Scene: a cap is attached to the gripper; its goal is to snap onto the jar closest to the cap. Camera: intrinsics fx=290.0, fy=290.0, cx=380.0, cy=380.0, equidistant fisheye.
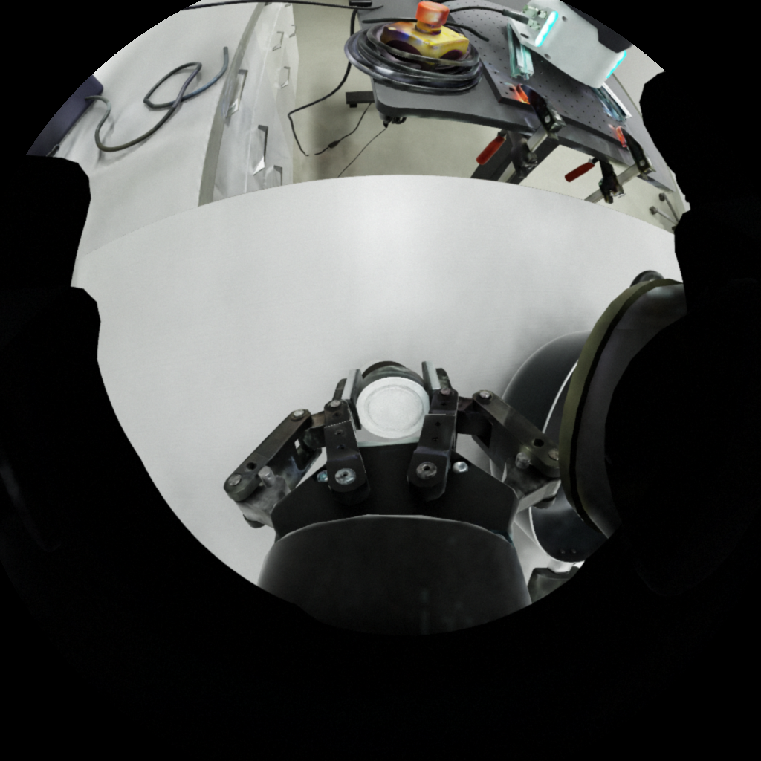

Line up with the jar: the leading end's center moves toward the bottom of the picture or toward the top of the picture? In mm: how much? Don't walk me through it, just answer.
up, 0.1 mm
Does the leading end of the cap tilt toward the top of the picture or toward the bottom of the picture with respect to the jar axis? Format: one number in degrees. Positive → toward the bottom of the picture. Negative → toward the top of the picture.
-26
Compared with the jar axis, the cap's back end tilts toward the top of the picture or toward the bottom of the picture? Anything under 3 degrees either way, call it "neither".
down
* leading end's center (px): (392, 397)
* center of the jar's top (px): (387, 391)
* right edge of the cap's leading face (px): (427, 398)
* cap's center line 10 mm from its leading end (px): (393, 407)
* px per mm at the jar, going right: 1.5
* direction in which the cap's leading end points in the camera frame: [0.01, -0.51, 0.86]
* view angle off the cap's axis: 34 degrees
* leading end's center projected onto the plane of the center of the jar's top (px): (387, 391)
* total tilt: 27 degrees
